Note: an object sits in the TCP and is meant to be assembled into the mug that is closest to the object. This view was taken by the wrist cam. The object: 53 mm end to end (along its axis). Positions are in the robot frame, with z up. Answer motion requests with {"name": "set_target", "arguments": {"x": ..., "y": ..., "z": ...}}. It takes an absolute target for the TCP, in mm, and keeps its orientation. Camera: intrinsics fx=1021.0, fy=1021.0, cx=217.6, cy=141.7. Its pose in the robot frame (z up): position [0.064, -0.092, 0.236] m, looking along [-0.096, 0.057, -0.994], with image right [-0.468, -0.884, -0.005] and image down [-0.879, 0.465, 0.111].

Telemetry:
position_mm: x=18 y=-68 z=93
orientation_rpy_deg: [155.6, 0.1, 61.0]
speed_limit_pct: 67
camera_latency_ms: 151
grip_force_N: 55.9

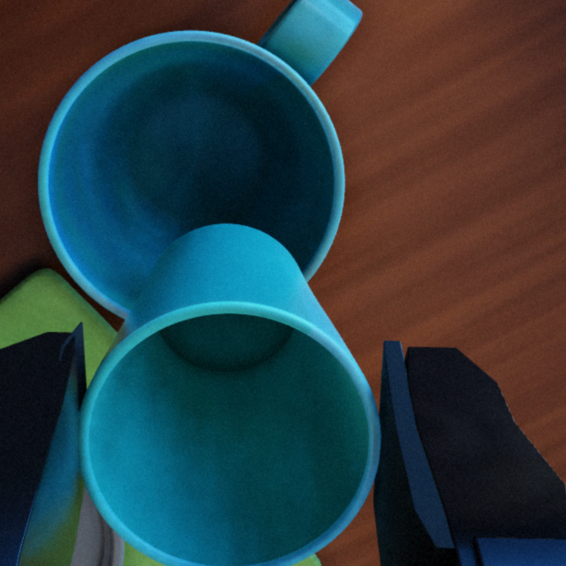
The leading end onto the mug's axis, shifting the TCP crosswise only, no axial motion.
{"name": "set_target", "arguments": {"x": 39, "y": -72, "z": 93}}
